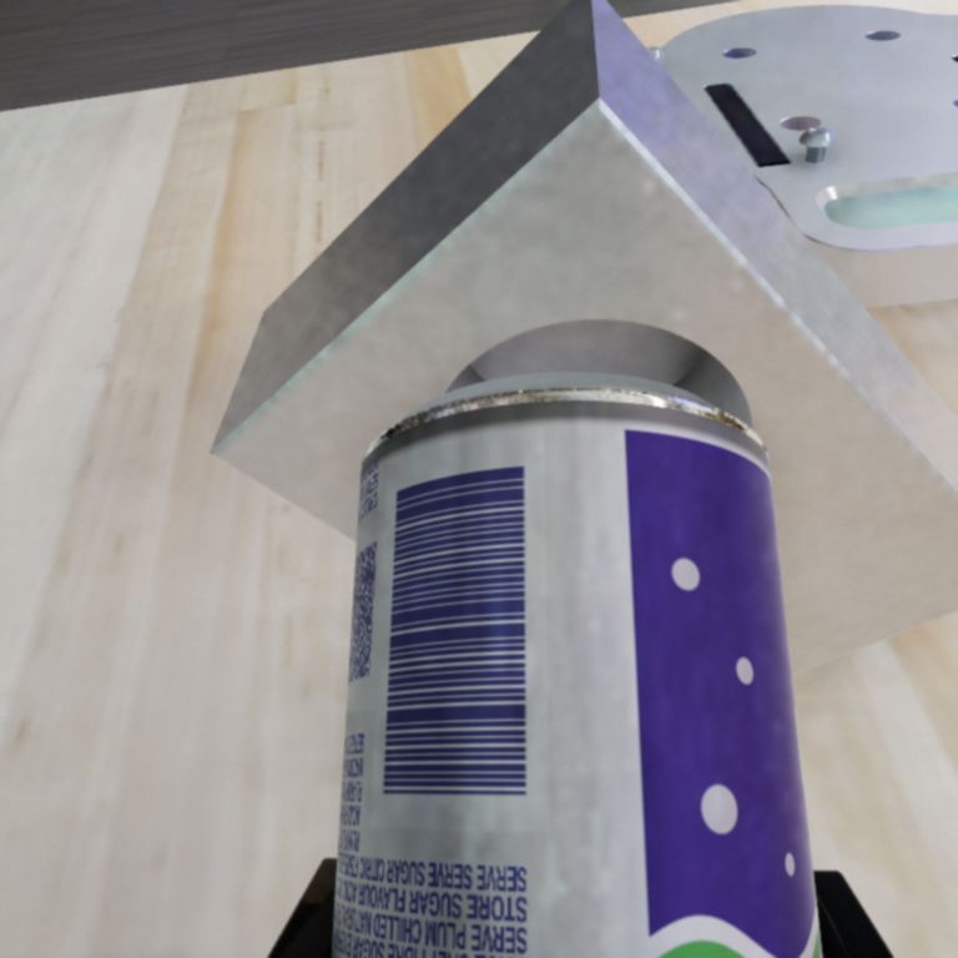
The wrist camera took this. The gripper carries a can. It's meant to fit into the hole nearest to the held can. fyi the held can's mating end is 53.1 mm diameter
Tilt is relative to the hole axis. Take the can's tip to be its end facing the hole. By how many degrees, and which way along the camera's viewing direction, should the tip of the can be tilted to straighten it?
24° away from the camera

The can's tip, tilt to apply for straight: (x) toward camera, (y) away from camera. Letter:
y

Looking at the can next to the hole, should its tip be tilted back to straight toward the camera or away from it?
Its tip should be tilted back away from the camera.

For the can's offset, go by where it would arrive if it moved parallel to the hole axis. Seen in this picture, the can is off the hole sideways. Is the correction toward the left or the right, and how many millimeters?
Toward the right, 4.3 mm

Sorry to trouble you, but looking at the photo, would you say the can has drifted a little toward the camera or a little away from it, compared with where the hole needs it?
toward

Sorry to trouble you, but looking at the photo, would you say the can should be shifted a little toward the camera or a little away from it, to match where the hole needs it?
away

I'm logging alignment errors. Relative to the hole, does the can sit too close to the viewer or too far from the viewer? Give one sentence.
It sits too close to the viewer.
